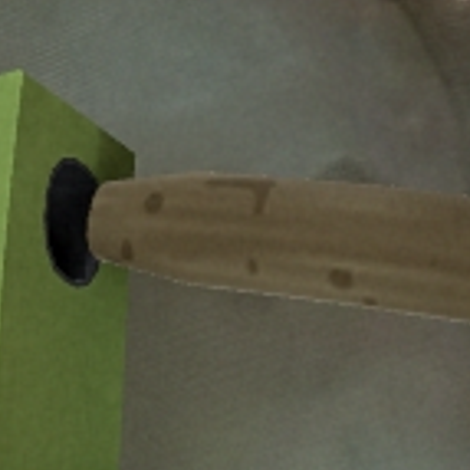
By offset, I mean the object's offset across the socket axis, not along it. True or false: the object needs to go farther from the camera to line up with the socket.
False
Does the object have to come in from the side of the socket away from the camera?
Yes
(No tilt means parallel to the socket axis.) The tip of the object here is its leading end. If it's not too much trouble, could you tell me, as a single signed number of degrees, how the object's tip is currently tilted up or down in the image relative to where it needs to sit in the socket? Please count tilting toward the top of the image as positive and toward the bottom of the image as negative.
+9°
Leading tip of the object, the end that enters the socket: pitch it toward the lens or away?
Toward the lens
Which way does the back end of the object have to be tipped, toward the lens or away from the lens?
Away from the lens
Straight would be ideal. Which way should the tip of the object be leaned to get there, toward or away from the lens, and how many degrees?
Toward the lens, 3°
